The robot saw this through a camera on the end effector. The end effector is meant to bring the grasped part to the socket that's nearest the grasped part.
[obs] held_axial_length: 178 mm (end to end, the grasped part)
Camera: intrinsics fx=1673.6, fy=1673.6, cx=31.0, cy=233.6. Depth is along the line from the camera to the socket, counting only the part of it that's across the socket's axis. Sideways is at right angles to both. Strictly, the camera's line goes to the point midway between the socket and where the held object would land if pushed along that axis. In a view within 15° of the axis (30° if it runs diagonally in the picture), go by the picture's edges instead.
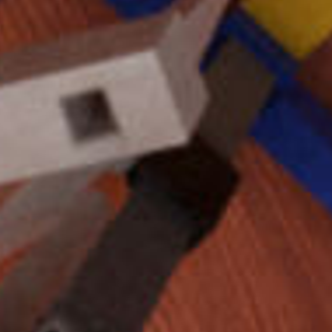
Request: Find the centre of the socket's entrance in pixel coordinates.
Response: (87, 116)

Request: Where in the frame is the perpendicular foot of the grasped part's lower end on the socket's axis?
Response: (82, 124)

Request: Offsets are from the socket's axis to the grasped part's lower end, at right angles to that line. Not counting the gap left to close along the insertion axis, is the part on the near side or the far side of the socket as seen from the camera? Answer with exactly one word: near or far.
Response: far

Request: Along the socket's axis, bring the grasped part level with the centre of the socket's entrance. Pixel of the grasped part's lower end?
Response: (120, 173)

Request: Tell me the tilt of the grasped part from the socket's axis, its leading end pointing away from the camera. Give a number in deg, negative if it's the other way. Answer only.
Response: 12

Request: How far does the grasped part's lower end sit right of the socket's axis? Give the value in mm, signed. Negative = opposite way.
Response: 7.6

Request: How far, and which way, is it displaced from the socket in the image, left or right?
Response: 7.6 mm right

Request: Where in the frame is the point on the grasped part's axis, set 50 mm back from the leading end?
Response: (18, 300)

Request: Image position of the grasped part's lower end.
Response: (115, 181)
